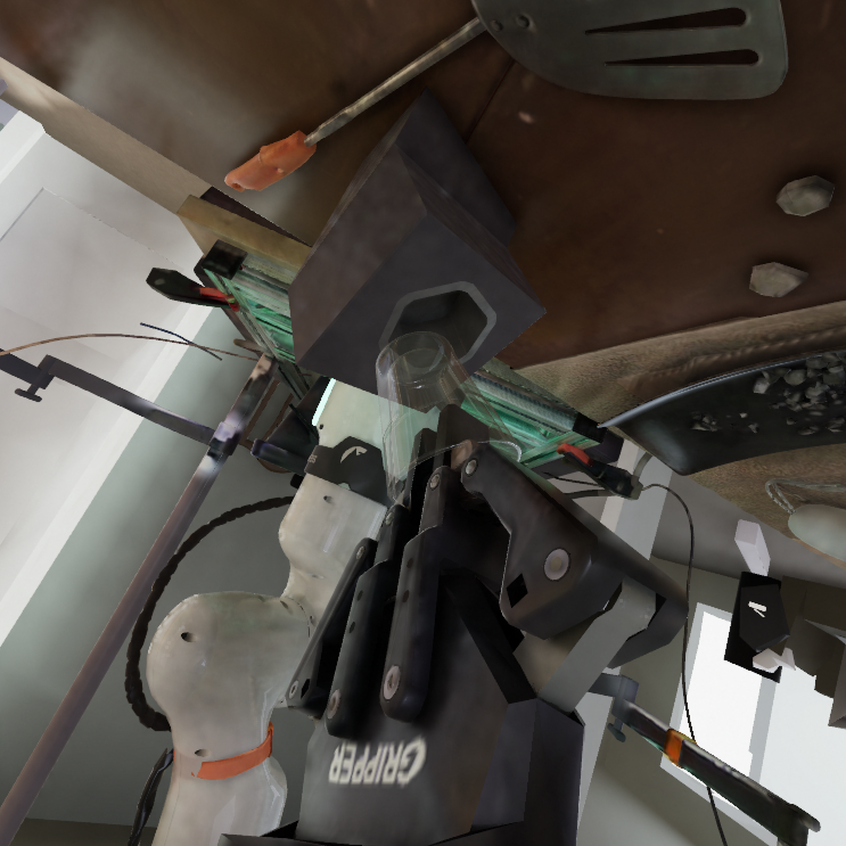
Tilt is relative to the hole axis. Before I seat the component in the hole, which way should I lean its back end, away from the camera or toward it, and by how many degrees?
Toward the camera, by 3.8 degrees.

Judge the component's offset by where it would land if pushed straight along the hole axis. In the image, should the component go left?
No

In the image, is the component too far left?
Yes

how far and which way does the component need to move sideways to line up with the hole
14.8 mm right

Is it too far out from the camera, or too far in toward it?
Too far out from the camera, 6.1 mm.
